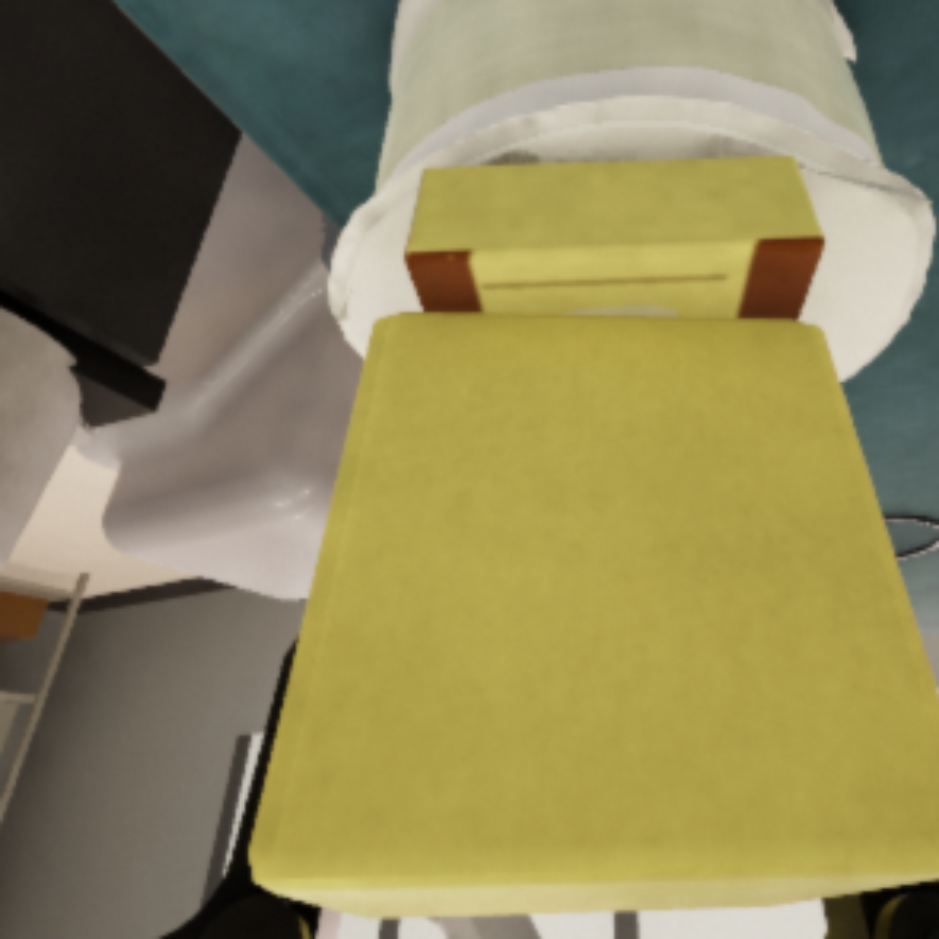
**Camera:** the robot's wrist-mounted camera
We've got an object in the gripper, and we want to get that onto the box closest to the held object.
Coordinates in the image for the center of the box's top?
x=616, y=434
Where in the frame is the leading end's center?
x=583, y=433
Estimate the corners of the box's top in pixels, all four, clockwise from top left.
x=398, y=259, x=842, y=241, x=727, y=523, x=504, y=529
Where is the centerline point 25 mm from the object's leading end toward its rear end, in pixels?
x=588, y=557
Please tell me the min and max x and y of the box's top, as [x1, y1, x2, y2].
[398, 241, 842, 529]
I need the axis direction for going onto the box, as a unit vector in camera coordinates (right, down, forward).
[-0.01, -0.83, 0.56]
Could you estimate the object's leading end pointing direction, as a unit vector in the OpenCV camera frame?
[-0.02, -0.75, 0.66]
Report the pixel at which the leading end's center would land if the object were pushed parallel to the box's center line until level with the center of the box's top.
x=583, y=412
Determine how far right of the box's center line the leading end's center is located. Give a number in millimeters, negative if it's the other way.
-6.7
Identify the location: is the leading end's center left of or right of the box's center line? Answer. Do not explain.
left
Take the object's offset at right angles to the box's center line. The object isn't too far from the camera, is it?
No, it isn't.
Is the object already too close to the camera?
Yes
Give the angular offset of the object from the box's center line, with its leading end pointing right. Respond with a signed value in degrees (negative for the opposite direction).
-1
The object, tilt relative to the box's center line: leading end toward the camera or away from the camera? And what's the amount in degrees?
away, 7 degrees
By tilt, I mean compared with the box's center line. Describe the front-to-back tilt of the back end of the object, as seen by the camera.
Leaning toward the camera
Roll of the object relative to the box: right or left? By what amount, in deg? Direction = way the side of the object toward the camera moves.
right, 7 degrees
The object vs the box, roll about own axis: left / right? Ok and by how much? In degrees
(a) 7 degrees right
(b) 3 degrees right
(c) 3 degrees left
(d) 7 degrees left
a
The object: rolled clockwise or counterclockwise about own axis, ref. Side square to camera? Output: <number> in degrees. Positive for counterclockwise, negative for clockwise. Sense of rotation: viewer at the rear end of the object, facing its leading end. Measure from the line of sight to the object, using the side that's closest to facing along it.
-6
